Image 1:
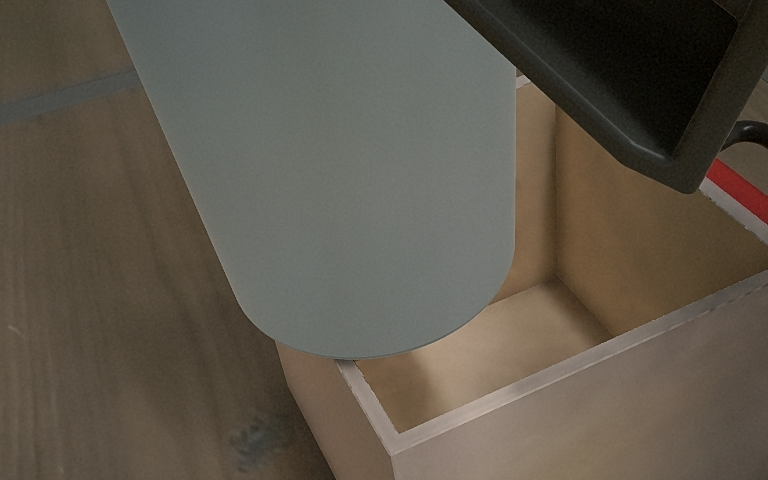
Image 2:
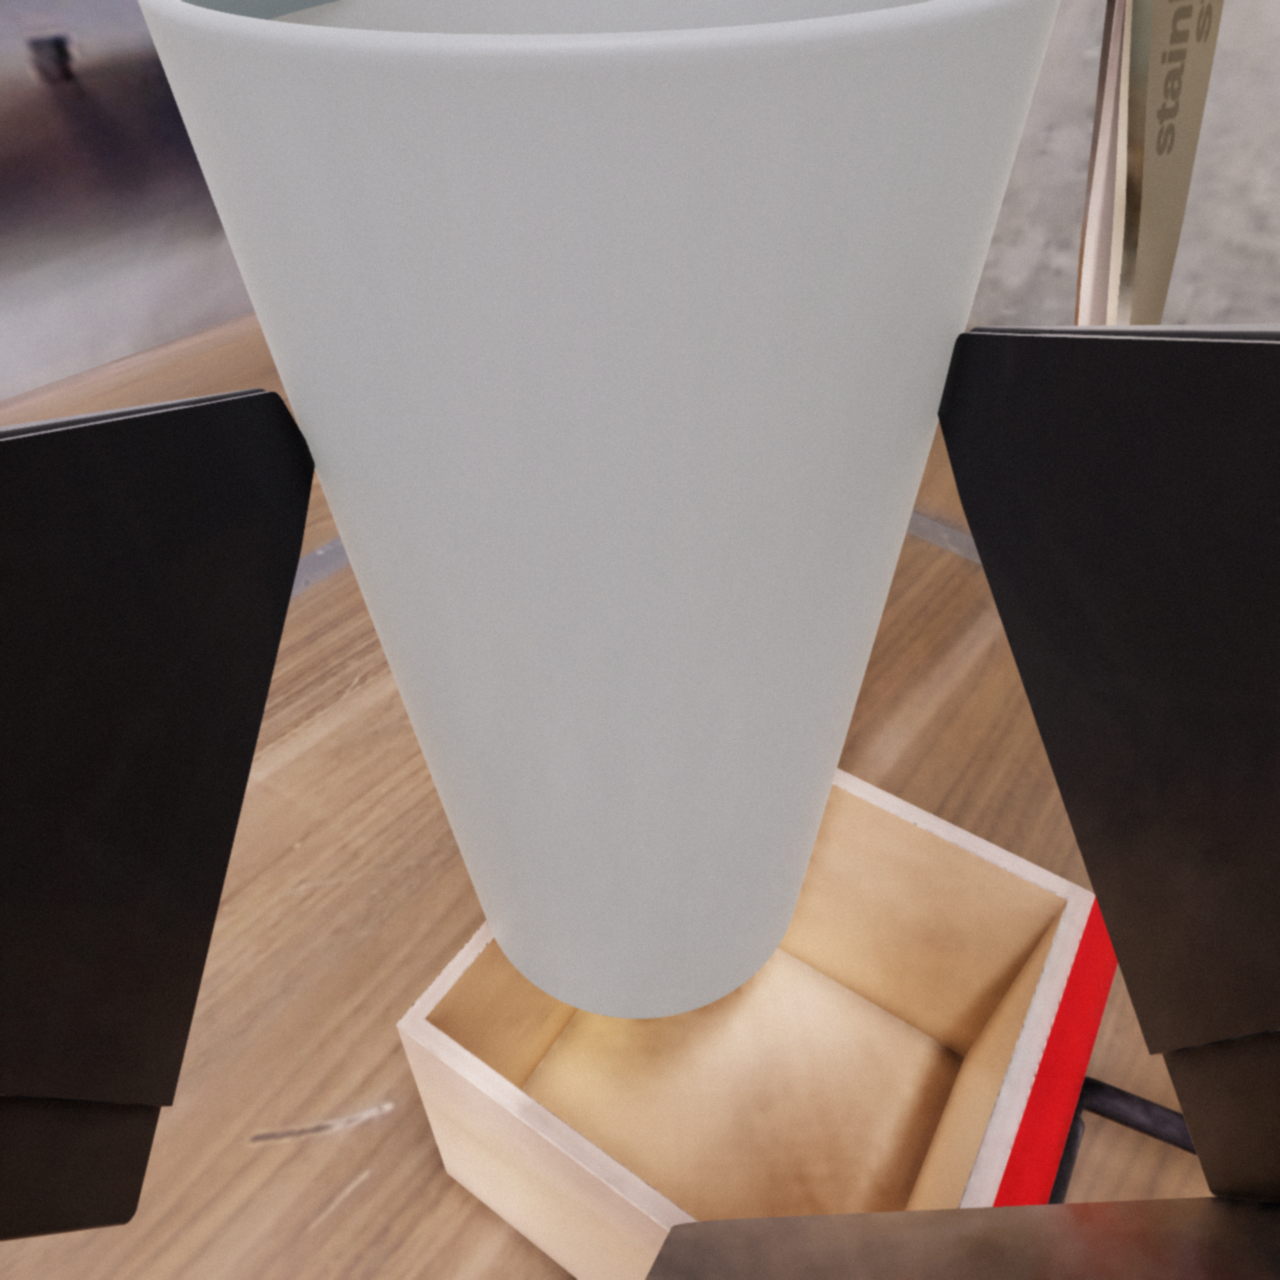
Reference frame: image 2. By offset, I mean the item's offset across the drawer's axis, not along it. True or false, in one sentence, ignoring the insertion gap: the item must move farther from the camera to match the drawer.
False, it must not move farther from the camera.

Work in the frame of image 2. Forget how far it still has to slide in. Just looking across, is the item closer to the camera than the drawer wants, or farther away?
farther away

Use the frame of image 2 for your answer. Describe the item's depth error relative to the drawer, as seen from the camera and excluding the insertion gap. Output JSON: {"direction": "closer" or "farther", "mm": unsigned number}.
{"direction": "farther", "mm": 14}

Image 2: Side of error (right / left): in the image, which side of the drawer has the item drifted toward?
Left

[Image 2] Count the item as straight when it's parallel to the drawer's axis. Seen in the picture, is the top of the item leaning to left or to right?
left

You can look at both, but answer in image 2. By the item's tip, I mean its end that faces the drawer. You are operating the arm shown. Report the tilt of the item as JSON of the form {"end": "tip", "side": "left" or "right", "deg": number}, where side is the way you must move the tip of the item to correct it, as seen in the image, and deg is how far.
{"end": "tip", "side": "left", "deg": 3.0}

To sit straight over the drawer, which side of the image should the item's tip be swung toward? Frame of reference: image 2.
Left
